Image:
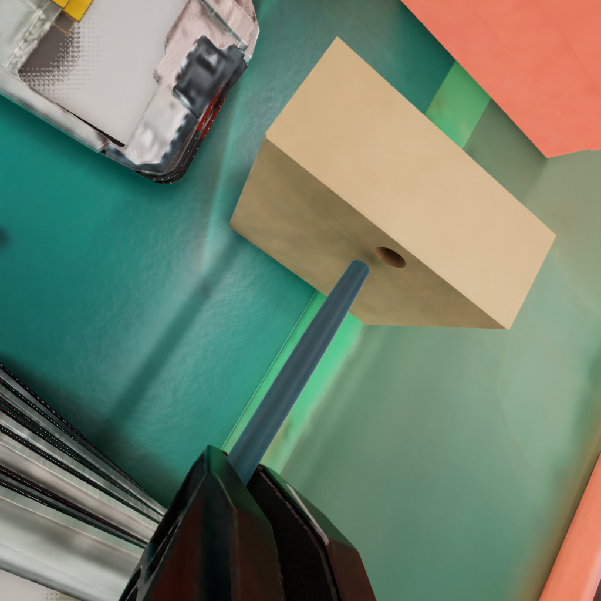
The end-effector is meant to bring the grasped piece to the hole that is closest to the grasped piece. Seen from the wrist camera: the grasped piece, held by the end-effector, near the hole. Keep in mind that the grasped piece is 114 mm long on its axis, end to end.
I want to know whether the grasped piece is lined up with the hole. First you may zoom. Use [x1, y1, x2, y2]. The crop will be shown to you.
[280, 220, 450, 390]
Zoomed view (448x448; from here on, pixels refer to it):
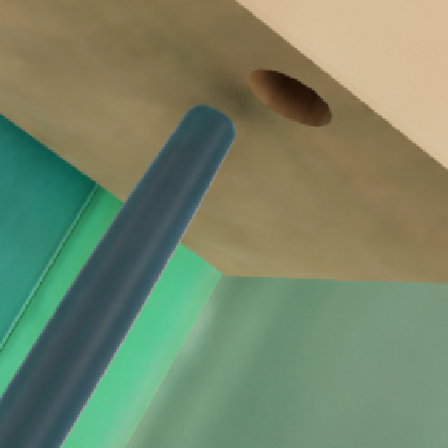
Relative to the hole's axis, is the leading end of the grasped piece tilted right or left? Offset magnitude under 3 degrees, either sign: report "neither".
neither
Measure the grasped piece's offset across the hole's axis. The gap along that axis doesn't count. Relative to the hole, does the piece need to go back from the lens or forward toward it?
Forward toward the lens, 4.2 mm.
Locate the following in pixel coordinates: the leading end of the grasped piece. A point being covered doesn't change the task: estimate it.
[216, 115]
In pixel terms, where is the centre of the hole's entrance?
[288, 98]
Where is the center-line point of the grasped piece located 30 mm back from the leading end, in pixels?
[50, 390]
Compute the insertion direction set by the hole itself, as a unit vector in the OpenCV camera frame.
[0.53, -0.83, 0.20]
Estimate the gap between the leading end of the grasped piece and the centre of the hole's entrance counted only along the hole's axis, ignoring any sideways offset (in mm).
3.2 mm
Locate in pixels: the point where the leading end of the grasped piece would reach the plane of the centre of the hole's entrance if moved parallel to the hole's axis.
[233, 87]
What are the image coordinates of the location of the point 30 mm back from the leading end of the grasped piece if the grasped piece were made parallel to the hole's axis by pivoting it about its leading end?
[48, 388]
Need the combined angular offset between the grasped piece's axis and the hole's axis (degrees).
0.5 degrees
